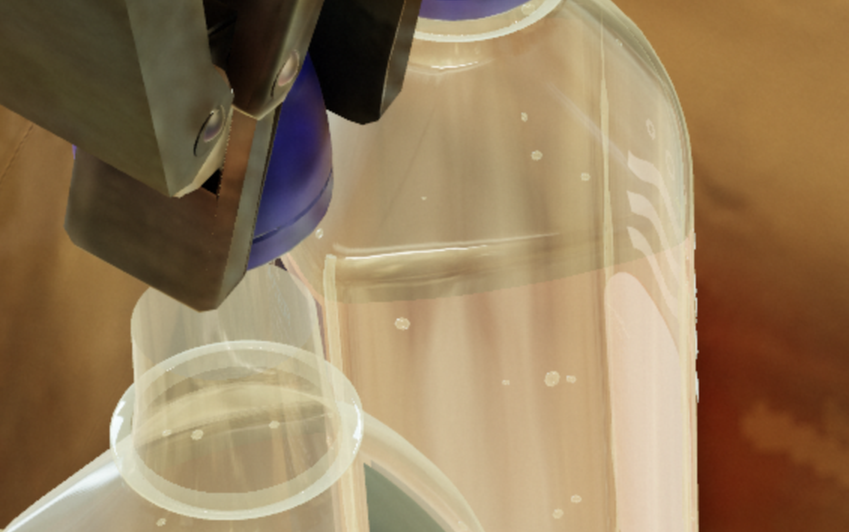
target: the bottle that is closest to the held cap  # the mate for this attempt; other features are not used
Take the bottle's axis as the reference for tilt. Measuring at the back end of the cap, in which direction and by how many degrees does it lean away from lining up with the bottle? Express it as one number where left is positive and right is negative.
+3.4°
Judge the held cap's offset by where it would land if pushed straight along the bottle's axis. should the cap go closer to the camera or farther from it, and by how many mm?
closer to the camera, 6.2 mm
